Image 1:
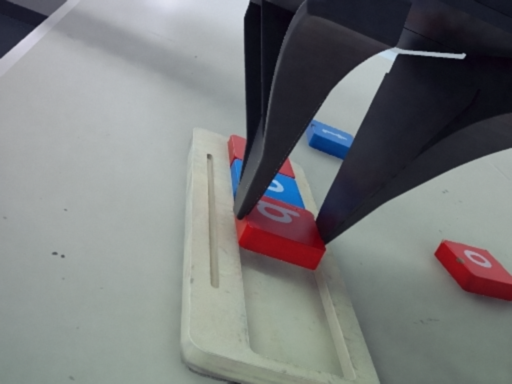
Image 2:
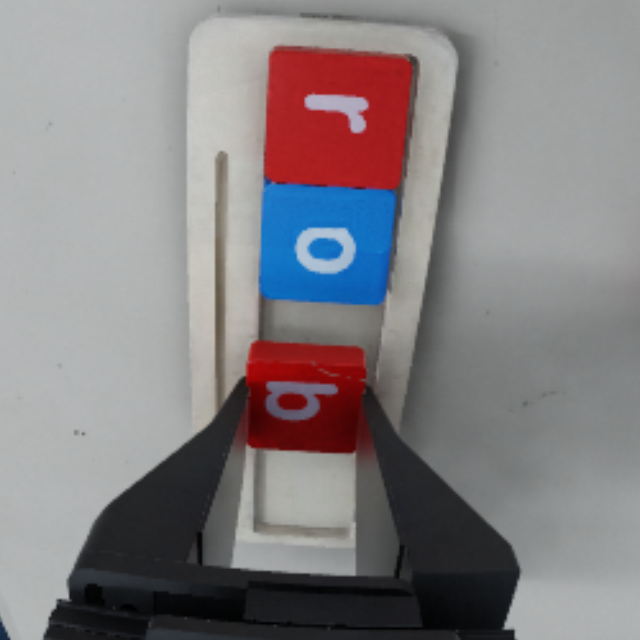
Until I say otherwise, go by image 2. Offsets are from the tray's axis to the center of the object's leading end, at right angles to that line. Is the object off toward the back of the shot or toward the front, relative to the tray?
Toward the front

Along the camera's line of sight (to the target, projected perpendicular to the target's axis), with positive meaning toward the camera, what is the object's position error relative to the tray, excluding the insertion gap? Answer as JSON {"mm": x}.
{"mm": 17.0}

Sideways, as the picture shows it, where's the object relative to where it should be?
Too far left
